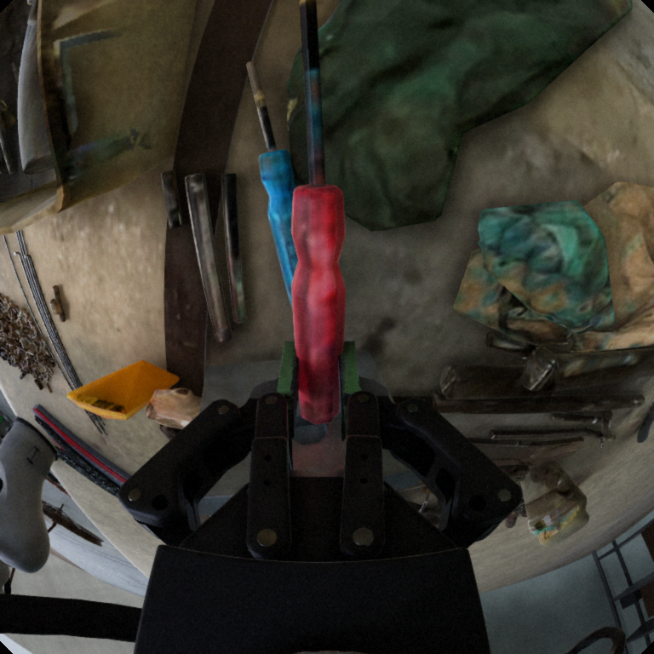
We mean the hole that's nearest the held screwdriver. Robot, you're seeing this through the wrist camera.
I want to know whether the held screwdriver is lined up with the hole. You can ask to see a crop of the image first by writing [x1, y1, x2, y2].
[180, 240, 410, 470]
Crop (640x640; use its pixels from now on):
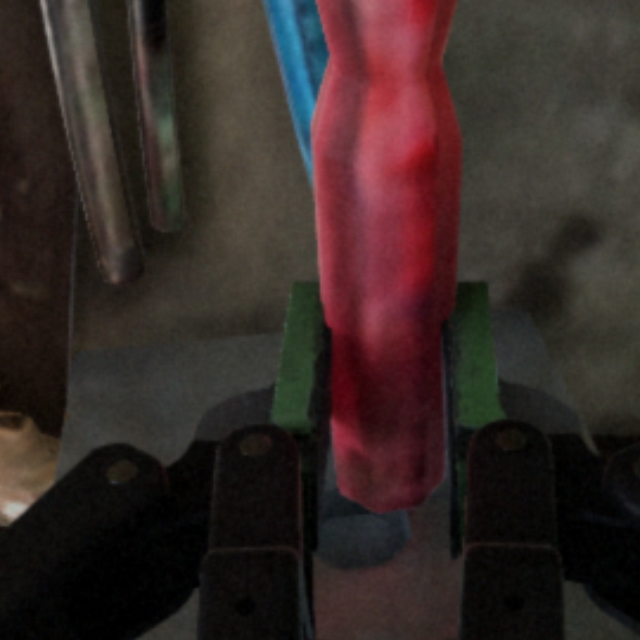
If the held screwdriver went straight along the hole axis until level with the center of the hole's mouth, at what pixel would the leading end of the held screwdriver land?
(390, 521)
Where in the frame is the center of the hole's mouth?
(355, 526)
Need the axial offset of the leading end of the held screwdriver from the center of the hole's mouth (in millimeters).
15.5 mm
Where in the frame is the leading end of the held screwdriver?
(389, 475)
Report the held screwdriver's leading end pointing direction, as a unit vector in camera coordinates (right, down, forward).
[0.00, 0.82, 0.57]
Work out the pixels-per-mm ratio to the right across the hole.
4.5
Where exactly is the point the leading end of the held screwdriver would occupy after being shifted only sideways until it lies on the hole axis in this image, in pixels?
(352, 479)
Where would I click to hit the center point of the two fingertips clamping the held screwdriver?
(388, 331)
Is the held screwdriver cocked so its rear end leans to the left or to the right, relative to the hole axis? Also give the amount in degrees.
Left, 1°
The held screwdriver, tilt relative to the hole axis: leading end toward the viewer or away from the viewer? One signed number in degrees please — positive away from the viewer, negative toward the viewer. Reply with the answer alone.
3
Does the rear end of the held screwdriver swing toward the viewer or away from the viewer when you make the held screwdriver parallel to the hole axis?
Away
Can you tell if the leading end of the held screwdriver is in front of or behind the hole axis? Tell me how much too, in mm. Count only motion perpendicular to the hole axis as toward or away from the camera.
Behind, 0.9 mm
